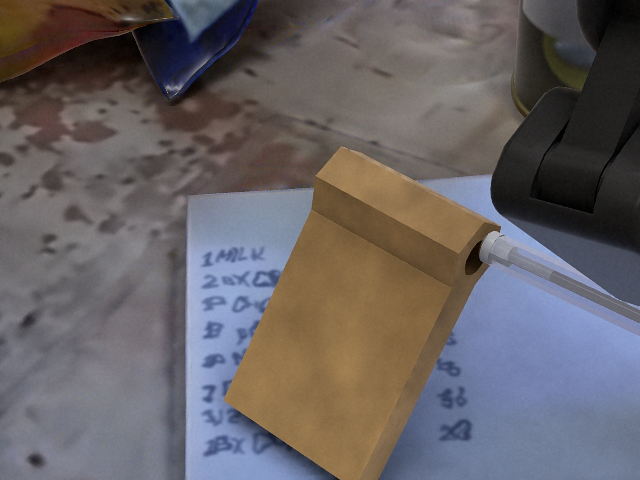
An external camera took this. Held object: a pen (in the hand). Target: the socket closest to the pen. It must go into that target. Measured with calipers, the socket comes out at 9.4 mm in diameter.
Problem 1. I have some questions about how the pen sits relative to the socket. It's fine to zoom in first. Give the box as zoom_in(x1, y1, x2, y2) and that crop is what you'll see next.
zoom_in(440, 160, 620, 340)
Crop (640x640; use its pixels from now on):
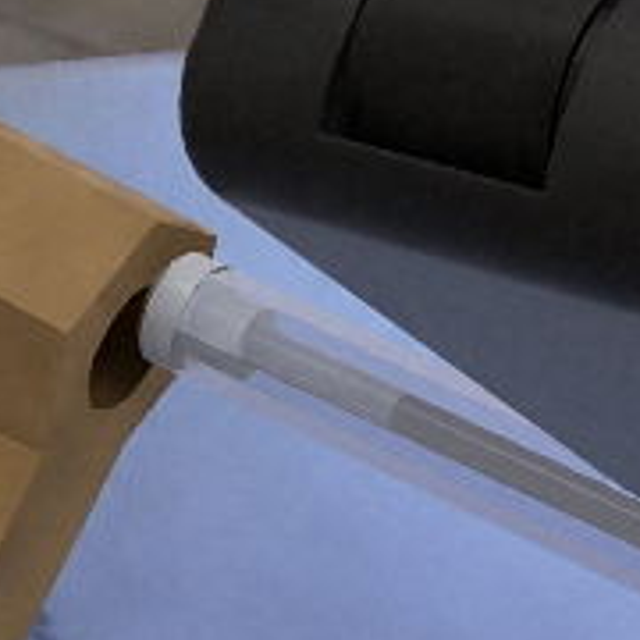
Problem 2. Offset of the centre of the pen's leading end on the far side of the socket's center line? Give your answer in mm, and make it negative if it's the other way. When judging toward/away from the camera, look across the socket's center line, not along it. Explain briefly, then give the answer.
Leading end at (164, 302), socket at (130, 346)
Gap along the axis ≈ 0.6 mm
Pushed straight in, it lands at (157, 298)
Its miss has a component of 0.3 px farther from the camera
Scale that way ≈ 6.09 px/mm
Offset = 0.3 / 6.09 = 0.0 mm
So: 0.0
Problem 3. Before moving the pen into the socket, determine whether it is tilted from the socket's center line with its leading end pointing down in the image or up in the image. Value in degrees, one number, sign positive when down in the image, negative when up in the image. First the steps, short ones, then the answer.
Leading end at (164, 302)
30 mm back along its center line: (564, 488)
If it were straight, that would be at (553, 509)
The difference has a component of 23.5 px up in the image
At about 15.95 px/mm, that's 23.5 / 15.95 = 1.5 mm
Its rear end leans asin(1.5 / 30) = 3° that way, so its leading end points down in the image
So: +3
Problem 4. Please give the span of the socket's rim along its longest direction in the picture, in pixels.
145
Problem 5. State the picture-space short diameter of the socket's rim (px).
57
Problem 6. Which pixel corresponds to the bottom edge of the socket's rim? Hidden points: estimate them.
(95, 411)
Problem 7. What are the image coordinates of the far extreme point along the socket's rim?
(156, 360)
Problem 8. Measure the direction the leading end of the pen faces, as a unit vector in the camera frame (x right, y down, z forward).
[-0.78, -0.39, 0.50]
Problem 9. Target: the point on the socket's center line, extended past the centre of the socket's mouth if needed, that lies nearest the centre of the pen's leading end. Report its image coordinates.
(138, 350)
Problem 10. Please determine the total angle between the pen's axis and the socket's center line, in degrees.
3
